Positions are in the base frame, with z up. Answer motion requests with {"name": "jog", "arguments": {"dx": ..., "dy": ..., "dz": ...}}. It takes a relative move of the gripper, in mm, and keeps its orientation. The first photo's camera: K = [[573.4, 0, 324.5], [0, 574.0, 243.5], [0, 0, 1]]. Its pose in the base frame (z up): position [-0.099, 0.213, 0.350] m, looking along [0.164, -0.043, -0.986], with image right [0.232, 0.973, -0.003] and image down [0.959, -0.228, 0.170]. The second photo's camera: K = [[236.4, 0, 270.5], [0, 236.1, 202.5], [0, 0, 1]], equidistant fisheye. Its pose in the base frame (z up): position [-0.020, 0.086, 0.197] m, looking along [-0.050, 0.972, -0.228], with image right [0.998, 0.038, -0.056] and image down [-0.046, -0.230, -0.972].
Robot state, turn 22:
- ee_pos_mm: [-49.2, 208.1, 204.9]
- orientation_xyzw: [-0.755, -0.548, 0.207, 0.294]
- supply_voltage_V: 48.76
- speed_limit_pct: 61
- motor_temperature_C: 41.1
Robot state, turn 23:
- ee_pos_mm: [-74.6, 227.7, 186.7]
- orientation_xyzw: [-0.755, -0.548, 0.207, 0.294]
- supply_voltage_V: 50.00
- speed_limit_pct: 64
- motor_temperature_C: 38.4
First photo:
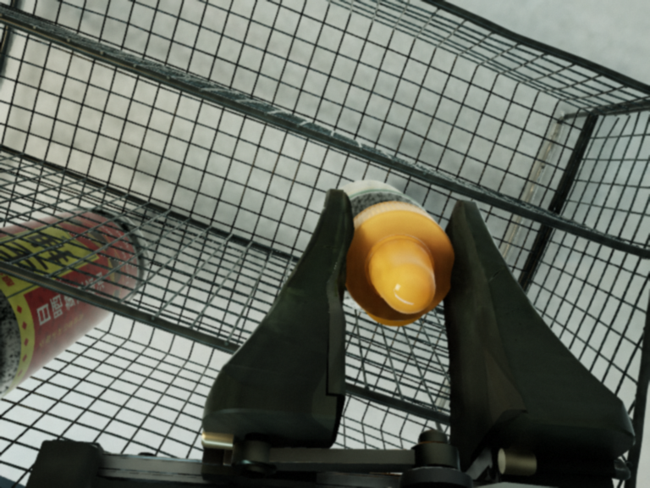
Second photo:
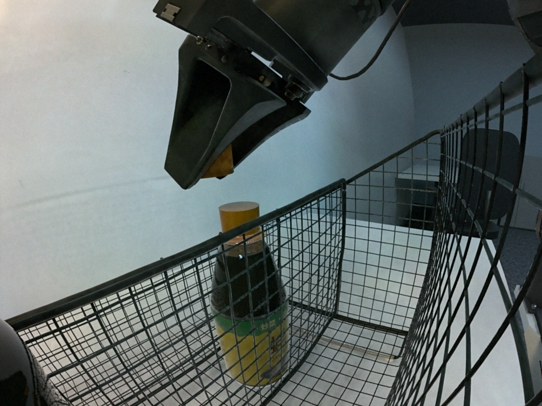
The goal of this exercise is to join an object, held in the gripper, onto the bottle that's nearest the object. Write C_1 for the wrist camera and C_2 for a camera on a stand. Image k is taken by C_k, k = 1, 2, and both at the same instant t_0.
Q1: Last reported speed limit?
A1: 64%
